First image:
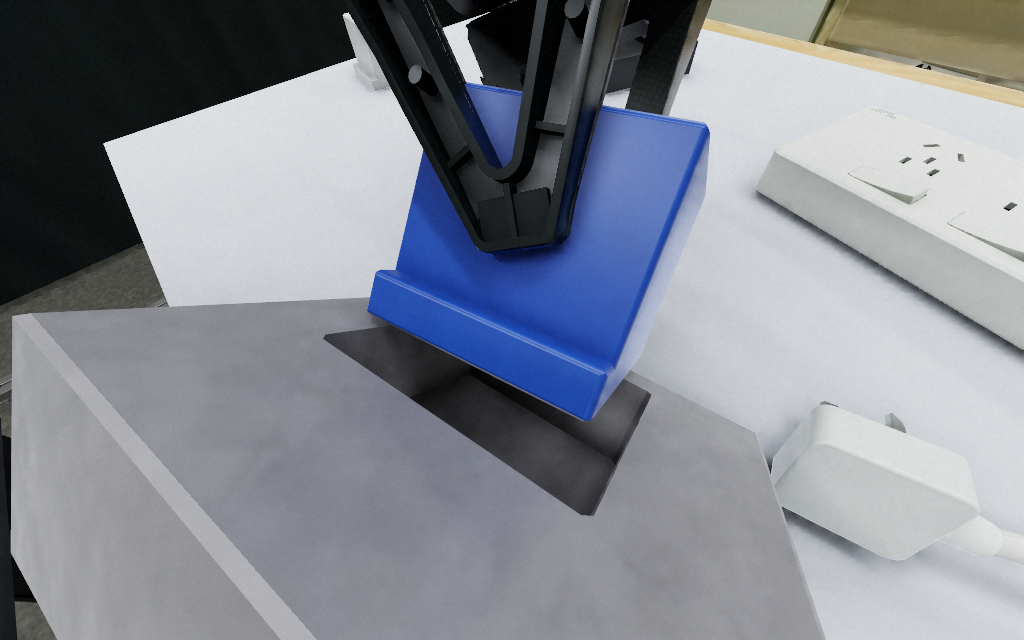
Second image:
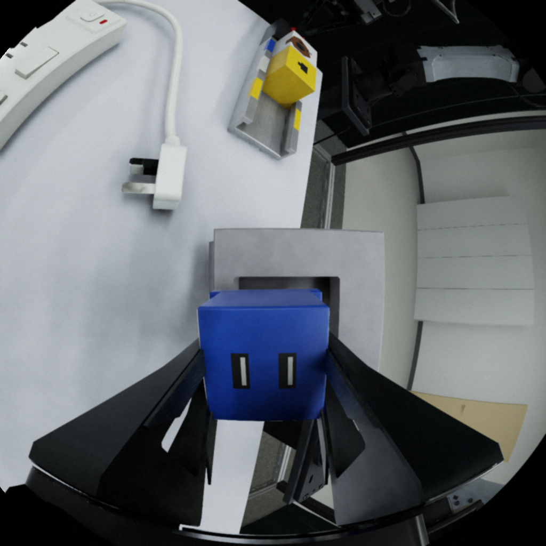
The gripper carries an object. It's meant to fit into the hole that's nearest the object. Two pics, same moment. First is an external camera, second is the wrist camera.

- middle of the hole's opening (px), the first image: (519, 370)
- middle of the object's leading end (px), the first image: (525, 340)
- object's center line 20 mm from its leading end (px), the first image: (553, 255)
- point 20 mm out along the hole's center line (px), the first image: (557, 277)
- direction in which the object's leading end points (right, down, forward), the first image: [-0.29, 0.93, 0.24]
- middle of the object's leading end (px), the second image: (266, 333)
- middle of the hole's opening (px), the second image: (287, 322)
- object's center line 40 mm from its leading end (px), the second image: (264, 366)
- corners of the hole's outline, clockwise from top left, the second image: (233, 276), (339, 276), (336, 362), (235, 364)
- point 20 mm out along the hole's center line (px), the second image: (290, 331)
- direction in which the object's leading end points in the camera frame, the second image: [-0.01, -0.06, 1.00]
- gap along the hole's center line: 3 mm
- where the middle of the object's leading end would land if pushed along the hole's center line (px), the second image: (266, 332)
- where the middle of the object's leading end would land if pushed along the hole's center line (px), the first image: (521, 350)
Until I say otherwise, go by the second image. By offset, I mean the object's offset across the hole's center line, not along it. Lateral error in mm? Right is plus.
-11 mm
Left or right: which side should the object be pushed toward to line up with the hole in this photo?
right
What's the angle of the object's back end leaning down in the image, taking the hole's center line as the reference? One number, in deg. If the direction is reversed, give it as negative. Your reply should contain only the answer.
3
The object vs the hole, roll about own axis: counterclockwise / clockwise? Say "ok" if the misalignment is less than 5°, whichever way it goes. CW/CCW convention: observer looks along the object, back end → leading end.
ok
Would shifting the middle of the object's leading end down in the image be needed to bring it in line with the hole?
no
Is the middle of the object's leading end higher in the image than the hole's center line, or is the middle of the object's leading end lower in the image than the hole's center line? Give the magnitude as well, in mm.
lower, 5 mm
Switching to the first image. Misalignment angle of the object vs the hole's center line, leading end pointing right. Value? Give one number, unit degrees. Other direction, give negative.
3
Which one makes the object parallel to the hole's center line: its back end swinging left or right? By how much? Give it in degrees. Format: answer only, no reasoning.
right, 3°
